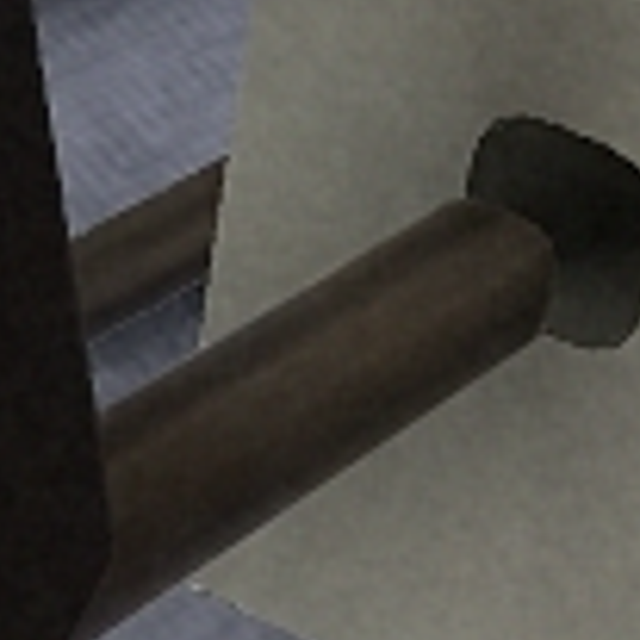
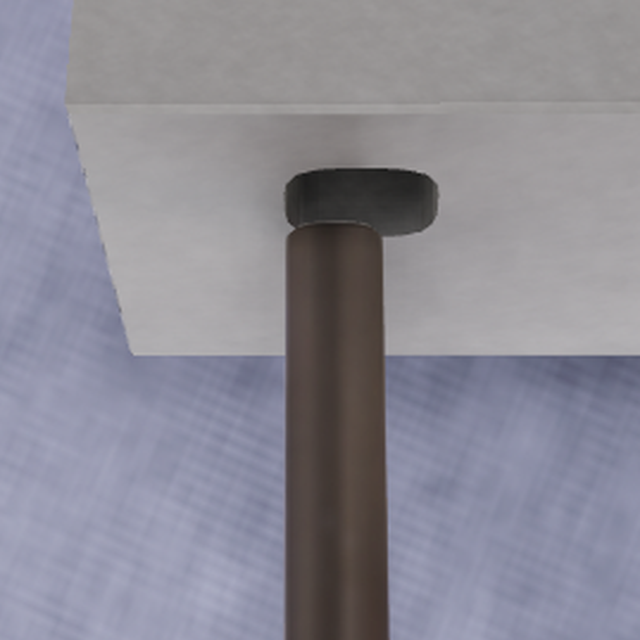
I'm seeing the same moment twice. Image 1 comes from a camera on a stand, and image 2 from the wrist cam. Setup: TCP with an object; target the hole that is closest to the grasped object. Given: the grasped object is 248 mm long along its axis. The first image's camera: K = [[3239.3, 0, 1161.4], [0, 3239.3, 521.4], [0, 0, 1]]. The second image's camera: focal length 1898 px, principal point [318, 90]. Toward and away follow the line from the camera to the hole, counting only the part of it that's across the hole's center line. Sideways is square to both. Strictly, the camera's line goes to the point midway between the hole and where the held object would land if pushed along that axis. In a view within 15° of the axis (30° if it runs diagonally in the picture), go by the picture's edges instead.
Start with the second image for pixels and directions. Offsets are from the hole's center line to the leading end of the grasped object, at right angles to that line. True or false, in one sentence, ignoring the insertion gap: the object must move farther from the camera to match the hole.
False, it must not move farther from the camera.
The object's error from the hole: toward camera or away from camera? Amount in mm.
Away from camera, 1.9 mm.
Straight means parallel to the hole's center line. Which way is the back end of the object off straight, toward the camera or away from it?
Away from the camera, by 4°.
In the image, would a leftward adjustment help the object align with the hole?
No
